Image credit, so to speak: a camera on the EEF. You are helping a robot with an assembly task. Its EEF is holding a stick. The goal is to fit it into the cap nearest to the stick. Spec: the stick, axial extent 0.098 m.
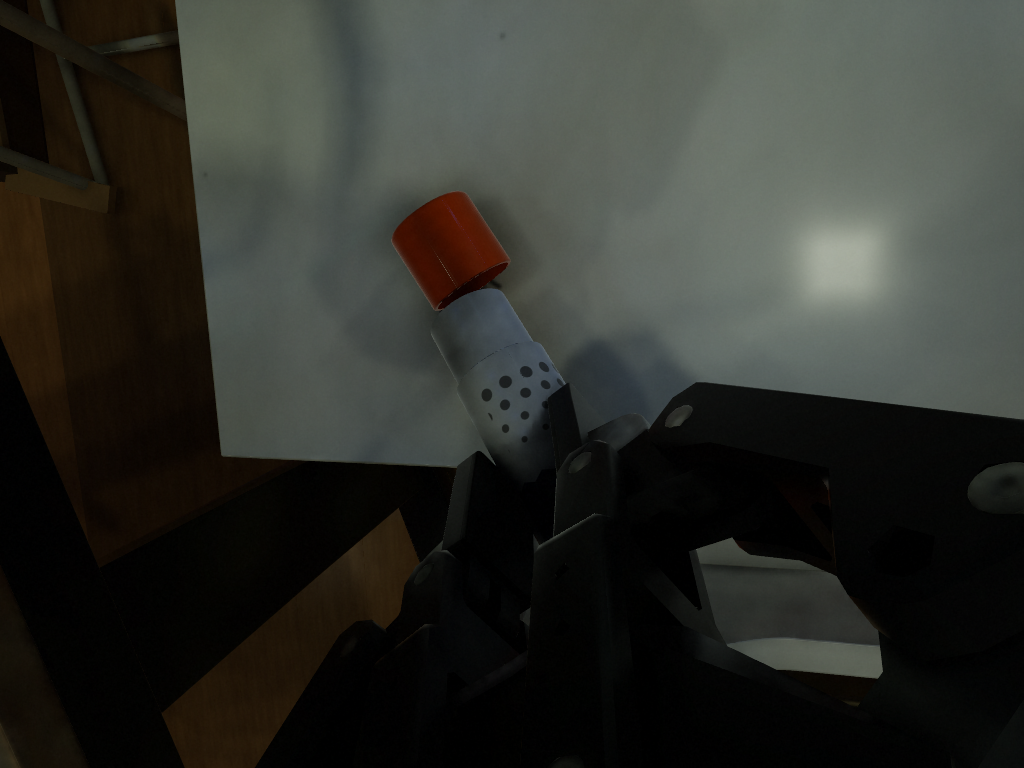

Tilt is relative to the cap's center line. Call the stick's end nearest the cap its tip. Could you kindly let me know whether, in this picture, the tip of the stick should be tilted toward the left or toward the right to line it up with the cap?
The tip should be tilted toward the left.
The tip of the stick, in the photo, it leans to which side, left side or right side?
right
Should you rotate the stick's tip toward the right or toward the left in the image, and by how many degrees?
Toward the left, 2°
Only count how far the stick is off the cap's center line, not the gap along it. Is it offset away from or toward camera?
Toward
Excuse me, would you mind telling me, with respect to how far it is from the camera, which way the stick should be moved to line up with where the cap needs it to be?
Farther from the camera
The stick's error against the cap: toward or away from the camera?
Toward
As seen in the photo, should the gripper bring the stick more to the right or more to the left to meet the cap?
It should bring it more to the right.
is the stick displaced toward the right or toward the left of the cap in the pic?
toward the left
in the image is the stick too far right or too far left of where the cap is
too far left
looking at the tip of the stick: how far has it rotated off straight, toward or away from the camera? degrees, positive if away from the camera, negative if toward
+21°
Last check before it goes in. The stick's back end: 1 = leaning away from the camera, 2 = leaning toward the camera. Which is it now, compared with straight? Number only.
2
